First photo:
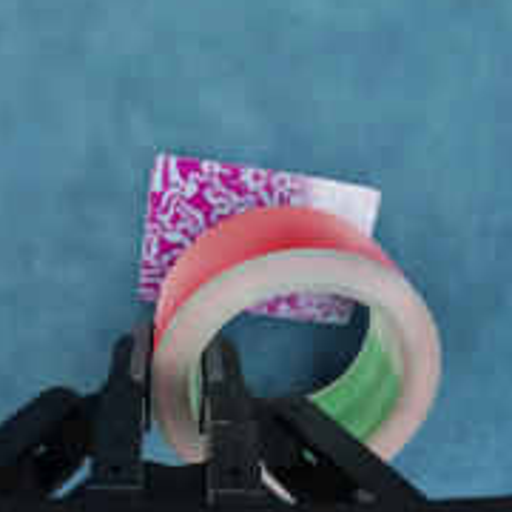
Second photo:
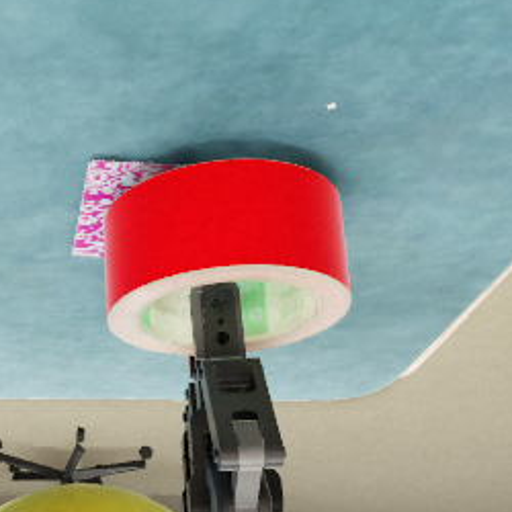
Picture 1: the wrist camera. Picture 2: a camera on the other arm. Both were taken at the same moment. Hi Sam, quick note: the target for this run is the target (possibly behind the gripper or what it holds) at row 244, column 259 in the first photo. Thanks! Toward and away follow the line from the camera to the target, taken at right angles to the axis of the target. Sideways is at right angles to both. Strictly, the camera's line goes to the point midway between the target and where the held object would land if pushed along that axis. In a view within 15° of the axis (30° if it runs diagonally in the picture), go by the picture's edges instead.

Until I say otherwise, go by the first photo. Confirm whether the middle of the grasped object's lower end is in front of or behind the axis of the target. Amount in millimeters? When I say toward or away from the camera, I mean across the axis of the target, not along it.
behind, 33.0 mm

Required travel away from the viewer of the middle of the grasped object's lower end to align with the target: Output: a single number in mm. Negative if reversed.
-33.0

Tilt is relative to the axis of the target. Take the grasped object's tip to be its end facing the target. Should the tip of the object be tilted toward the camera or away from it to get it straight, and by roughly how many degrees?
Away from the camera, 2°

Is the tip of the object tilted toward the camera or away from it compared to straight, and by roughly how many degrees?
Toward the camera, 2°
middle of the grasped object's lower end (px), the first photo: (281, 327)
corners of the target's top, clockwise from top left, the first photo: (153, 156), (381, 191), (348, 324), (138, 299)
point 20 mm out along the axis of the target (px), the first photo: (267, 261)
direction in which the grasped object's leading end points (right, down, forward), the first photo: [0.01, -0.55, 0.84]
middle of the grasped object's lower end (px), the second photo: (219, 218)
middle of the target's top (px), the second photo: (144, 215)
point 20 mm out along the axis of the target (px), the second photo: (145, 257)
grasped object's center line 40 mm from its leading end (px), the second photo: (226, 305)
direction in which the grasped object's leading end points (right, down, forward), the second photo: [-0.03, -0.96, 0.27]
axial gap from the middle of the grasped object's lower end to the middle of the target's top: 7.0 mm
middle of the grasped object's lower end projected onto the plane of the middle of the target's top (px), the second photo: (219, 204)
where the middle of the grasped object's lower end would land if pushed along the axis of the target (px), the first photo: (278, 319)

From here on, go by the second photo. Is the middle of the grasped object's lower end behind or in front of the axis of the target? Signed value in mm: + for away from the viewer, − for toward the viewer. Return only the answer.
-7.5

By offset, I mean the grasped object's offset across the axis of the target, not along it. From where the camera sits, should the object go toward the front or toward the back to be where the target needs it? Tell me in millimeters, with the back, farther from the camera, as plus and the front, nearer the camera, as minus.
+7.5 mm

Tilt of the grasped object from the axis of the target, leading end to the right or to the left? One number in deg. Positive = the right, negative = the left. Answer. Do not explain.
-2
